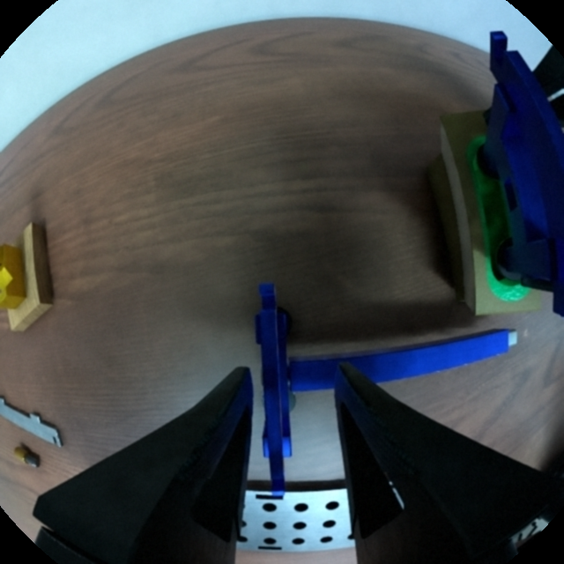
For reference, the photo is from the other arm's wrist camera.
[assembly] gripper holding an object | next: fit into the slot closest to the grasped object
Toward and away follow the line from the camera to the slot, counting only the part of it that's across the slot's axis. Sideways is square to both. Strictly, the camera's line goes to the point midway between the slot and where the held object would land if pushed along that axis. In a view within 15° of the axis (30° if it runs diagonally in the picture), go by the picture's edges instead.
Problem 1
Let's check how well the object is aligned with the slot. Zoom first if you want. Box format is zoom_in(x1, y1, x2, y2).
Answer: zoom_in(294, 110, 564, 380)
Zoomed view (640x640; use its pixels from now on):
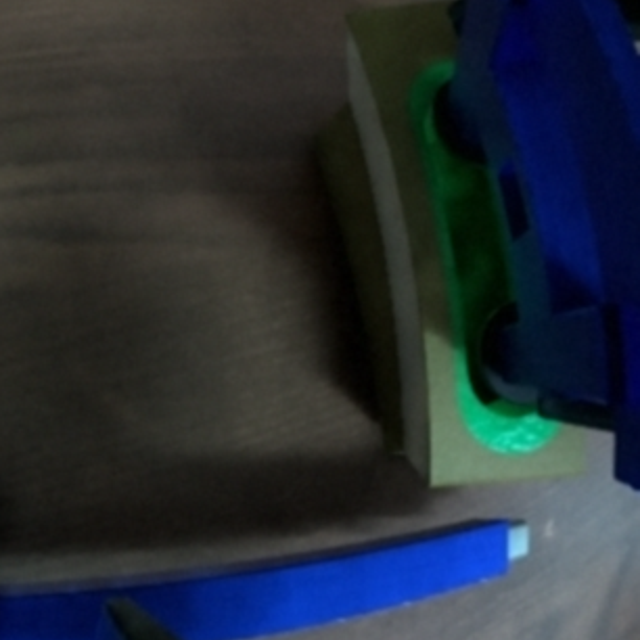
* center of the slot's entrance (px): (499, 246)
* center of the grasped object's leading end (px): (502, 234)
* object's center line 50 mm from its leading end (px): (567, 171)
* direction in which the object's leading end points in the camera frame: [0.61, -0.08, 0.79]
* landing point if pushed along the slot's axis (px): (498, 238)

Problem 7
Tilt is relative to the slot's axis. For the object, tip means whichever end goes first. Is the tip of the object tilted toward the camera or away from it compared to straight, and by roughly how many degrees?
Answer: Away from the camera, 2.4°

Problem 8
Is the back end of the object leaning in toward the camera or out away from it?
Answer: toward

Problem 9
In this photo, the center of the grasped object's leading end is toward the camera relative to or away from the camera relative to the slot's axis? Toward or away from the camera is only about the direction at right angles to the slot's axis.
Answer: away

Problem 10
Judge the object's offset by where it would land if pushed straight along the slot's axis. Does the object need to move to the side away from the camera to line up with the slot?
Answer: No

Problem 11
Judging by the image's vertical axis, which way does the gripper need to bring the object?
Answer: Down
